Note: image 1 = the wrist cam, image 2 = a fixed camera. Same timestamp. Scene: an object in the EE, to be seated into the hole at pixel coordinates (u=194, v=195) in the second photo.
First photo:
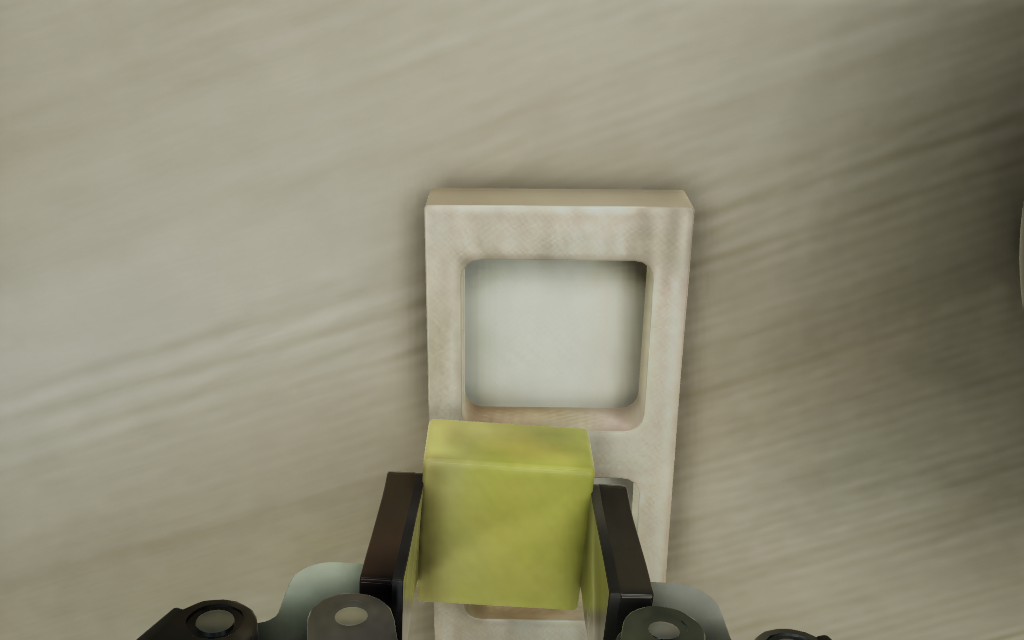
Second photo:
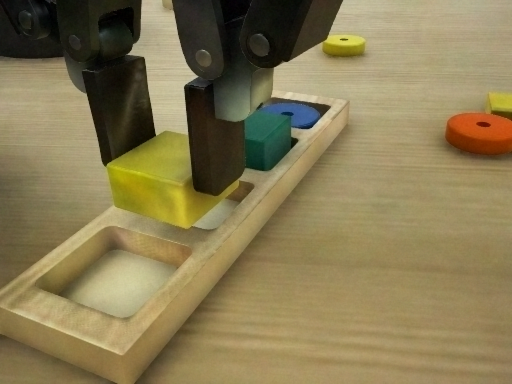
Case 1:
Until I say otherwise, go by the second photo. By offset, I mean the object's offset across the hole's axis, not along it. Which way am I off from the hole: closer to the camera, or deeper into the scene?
Closer to the camera.
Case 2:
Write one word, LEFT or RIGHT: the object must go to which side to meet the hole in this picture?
RIGHT
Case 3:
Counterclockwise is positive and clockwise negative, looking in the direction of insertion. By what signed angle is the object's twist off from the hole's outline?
-4°
